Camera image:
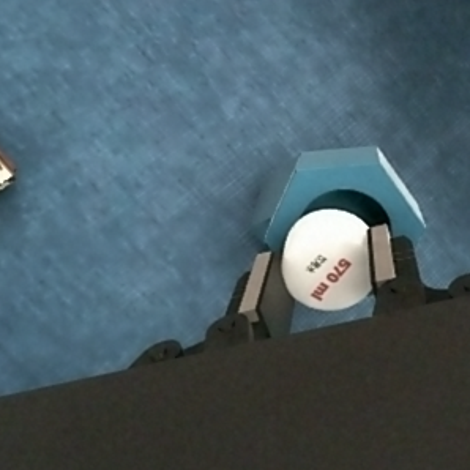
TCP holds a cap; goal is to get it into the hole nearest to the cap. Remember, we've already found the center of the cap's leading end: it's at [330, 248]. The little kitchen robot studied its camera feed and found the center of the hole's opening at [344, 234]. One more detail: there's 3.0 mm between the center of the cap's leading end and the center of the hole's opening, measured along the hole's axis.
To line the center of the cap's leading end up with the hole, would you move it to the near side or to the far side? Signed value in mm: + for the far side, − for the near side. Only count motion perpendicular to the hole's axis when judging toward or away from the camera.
-4
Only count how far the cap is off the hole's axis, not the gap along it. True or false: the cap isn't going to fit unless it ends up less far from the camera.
True
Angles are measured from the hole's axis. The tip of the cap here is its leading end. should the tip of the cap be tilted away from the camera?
yes
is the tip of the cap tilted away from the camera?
no
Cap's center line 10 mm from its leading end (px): [329, 263]
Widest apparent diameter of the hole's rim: 96 px
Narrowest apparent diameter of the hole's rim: 88 px
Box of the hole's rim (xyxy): [297, 189, 392, 277]
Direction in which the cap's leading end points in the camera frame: [0.01, -0.45, 0.89]
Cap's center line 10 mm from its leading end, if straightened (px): [329, 259]
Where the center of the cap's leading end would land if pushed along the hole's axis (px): [330, 245]
